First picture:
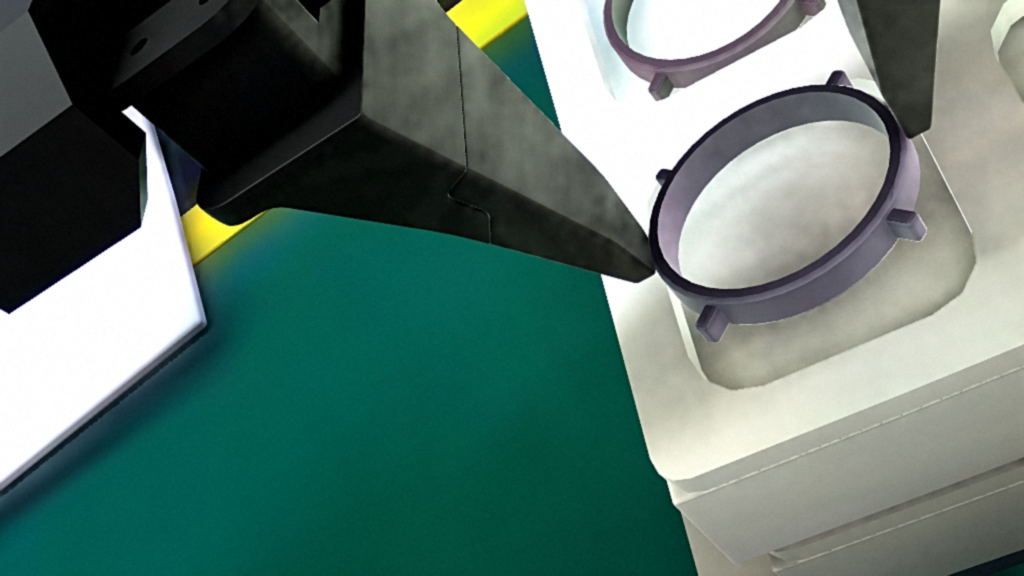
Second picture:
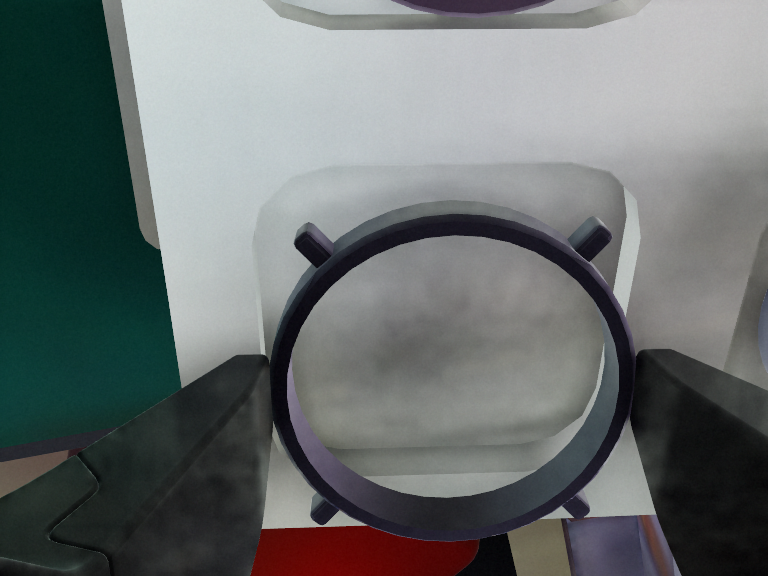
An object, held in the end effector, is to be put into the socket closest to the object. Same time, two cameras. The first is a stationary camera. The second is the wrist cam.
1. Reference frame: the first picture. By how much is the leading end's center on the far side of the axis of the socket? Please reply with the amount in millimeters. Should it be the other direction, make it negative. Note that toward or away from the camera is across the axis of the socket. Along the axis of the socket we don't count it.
-0.9
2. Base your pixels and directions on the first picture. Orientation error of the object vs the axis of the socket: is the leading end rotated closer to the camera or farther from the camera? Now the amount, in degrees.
Closer, 11°
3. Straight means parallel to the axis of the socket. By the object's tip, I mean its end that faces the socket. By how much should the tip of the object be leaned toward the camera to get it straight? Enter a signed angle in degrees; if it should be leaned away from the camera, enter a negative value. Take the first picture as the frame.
-11°
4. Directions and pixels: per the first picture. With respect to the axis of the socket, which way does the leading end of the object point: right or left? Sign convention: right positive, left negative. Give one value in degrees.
1
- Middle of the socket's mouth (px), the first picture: (796, 227)
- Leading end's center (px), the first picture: (786, 214)
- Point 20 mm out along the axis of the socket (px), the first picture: (756, 165)
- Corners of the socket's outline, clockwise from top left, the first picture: (634, 182), (884, 57), (1001, 286), (702, 412)
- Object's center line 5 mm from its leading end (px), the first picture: (774, 195)
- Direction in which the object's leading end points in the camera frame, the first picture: [0.56, 0.58, 0.59]
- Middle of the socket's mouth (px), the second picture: (443, 334)
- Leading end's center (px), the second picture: (448, 366)
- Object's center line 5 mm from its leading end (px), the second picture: (451, 383)
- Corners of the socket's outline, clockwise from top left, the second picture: (244, 162), (657, 157), (597, 470), (268, 480)
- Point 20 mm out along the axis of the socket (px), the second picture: (463, 431)
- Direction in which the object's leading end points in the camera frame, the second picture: [-0.01, -0.37, 0.93]
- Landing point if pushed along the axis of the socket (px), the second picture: (443, 340)
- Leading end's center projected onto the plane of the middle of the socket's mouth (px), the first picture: (798, 231)
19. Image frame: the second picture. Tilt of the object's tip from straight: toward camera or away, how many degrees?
Away, 11°
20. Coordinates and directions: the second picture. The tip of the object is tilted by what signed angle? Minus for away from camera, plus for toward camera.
-11°
